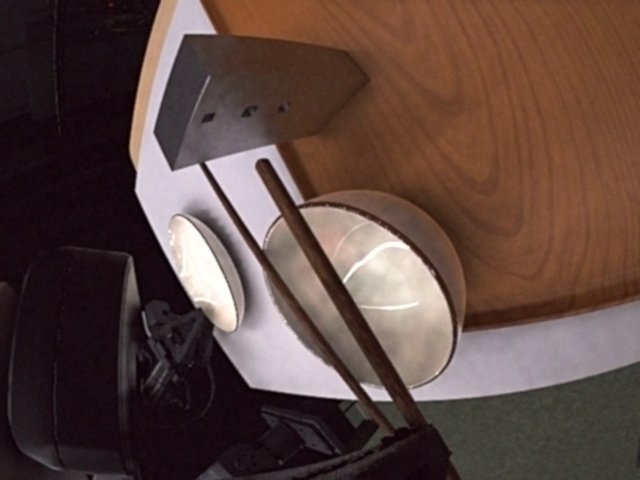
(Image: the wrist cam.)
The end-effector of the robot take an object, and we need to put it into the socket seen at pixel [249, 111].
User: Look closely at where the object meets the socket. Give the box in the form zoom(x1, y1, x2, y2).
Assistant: zoom(160, 70, 320, 230)
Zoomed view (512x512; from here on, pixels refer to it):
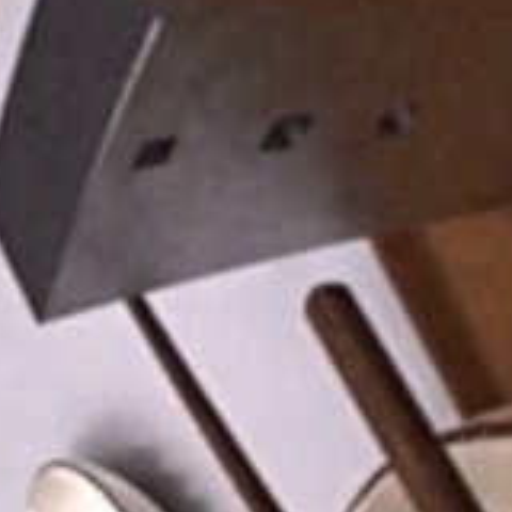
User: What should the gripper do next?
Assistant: Tilt the object's rear end 16° away from the camera, pivoting on its leading end. Shift the object 7.5 mm right and 4.6 mm toward the camera. Then guide it straight in.
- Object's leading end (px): [323, 296]
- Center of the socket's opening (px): [286, 133]
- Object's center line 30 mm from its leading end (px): [427, 473]
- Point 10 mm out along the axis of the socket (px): [322, 187]
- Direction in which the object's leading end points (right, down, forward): [-0.50, -0.82, 0.29]
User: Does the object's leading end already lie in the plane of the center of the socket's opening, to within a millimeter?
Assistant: No
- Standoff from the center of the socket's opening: 21.7 mm
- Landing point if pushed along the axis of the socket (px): [249, 175]
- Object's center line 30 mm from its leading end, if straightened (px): [442, 484]
